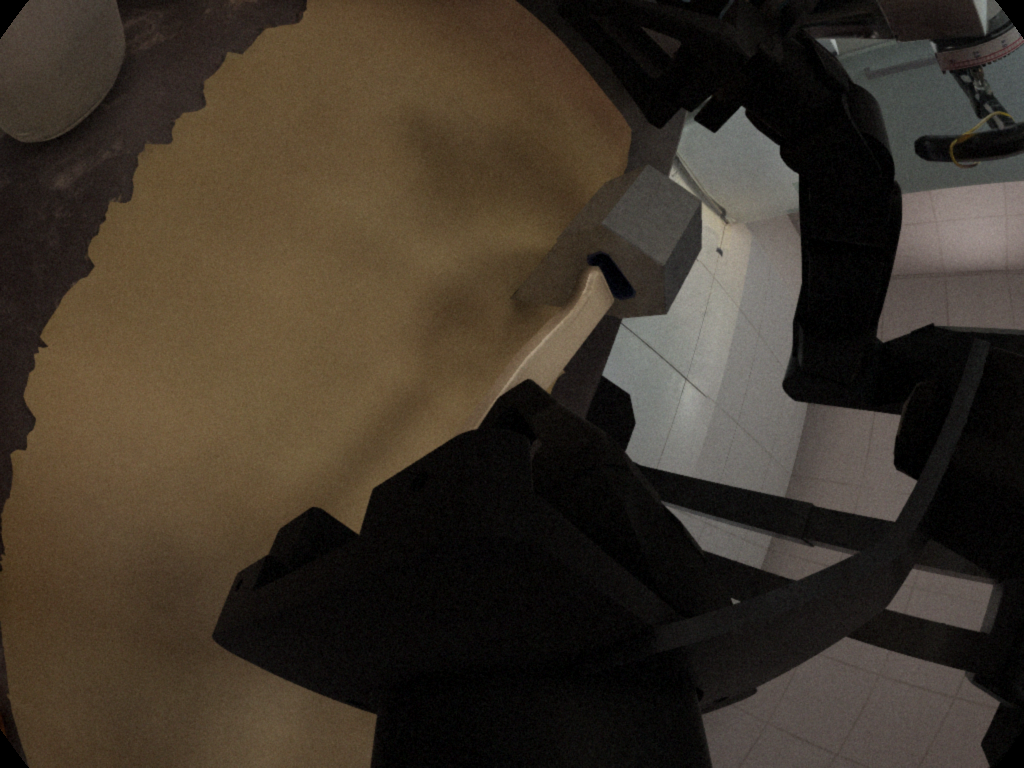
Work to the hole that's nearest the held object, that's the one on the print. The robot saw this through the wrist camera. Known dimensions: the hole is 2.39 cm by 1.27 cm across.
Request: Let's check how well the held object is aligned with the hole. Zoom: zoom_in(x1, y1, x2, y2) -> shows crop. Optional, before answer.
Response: zoom_in(440, 130, 690, 380)
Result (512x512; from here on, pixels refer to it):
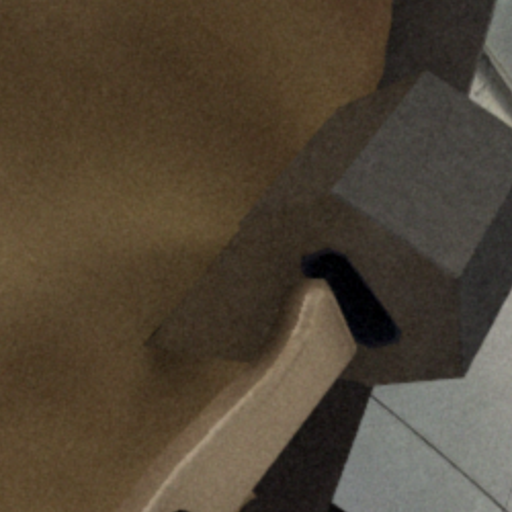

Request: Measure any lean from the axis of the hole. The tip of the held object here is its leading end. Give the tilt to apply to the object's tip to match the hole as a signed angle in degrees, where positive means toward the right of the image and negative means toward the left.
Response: -4°

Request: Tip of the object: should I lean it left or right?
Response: Left.

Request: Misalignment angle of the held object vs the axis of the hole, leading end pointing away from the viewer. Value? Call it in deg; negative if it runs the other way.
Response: -2

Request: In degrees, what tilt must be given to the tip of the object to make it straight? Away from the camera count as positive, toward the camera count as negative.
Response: +2°

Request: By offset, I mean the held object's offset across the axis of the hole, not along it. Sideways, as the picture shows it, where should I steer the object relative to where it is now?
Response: Further right

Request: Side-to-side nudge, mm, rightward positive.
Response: 2 mm

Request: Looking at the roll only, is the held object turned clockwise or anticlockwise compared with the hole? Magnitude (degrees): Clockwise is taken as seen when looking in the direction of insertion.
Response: Clockwise, 17°

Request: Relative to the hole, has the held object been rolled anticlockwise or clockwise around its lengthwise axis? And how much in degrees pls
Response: Clockwise, 17°
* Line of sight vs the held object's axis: 57°
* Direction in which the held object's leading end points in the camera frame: [0.62, -0.75, 0.26]
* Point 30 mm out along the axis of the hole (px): (278,405)
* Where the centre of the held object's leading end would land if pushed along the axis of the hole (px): (342,294)
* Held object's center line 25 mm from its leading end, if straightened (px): (268,400)
